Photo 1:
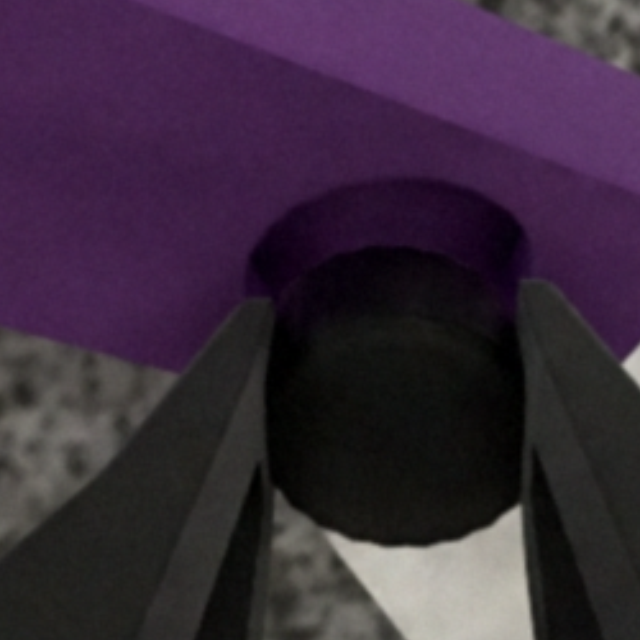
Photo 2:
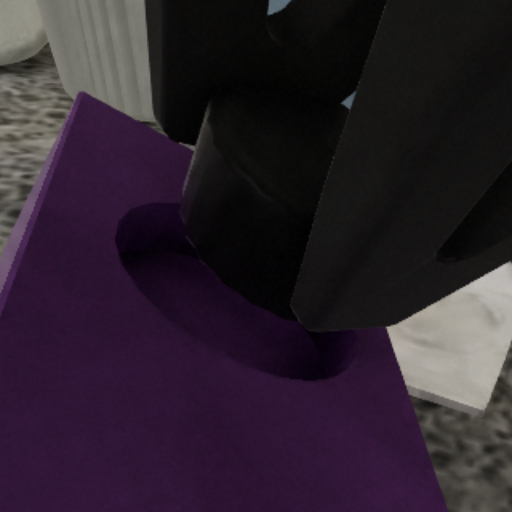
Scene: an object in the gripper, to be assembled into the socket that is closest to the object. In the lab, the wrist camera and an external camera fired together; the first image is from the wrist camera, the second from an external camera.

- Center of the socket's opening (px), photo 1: [391, 284]
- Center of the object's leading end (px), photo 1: [394, 353]
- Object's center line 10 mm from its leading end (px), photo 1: [395, 420]
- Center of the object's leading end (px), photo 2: [295, 245]
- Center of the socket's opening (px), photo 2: [251, 287]
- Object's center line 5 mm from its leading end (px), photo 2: [312, 215]
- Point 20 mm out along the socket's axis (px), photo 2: [340, 159]
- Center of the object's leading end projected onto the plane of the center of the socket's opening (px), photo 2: [263, 291]
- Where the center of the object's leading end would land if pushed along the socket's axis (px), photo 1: [387, 295]
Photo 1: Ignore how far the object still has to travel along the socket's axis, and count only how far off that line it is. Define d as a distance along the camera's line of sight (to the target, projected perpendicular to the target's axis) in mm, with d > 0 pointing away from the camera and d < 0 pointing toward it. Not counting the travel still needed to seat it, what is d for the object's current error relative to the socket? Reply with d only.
1.5
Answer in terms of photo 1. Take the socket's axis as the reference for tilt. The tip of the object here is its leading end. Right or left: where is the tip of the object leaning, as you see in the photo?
right
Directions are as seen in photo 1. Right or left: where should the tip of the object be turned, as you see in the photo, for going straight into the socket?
left
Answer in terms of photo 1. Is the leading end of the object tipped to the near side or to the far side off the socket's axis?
Far side
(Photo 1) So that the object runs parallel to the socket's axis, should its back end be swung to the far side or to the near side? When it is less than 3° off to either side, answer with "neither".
Far side
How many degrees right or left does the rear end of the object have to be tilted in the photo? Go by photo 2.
5° right.
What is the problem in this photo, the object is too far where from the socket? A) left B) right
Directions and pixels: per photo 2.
B
